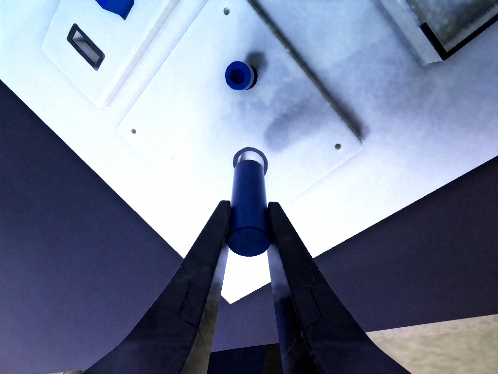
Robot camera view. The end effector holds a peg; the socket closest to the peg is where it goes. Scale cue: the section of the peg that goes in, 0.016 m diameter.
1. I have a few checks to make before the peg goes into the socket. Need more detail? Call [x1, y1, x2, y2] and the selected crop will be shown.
[150, 110, 320, 280]
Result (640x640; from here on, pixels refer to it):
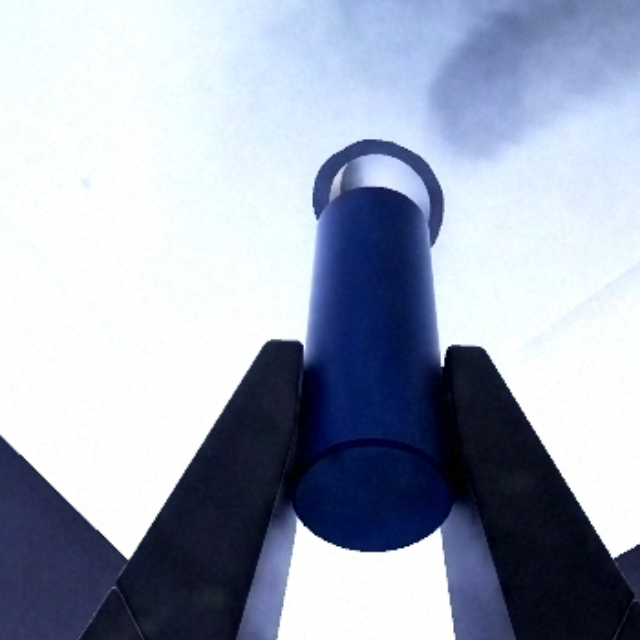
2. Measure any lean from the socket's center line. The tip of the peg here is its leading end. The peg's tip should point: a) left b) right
b
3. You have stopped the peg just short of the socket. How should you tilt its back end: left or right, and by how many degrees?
Left, 12°
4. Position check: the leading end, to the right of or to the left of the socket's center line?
Right
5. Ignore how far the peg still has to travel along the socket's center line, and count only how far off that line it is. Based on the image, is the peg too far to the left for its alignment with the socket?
No
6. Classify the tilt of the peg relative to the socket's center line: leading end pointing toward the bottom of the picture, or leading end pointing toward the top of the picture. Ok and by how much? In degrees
Up, 12°
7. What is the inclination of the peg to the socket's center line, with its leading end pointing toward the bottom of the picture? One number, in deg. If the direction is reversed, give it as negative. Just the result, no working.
-12
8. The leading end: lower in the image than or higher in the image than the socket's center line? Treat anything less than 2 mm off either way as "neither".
Higher
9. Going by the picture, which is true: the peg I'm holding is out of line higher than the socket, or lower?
higher
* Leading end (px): (372, 234)
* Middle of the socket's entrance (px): (378, 205)
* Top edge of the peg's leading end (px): (372, 184)
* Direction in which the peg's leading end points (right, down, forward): [0.01, -0.57, 0.82]
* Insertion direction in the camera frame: [0.22, -0.37, 0.90]
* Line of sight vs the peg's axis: 32°
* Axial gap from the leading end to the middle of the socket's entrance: 20.9 mm
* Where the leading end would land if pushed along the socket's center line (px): (401, 192)
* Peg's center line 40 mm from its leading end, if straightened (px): (285, 360)
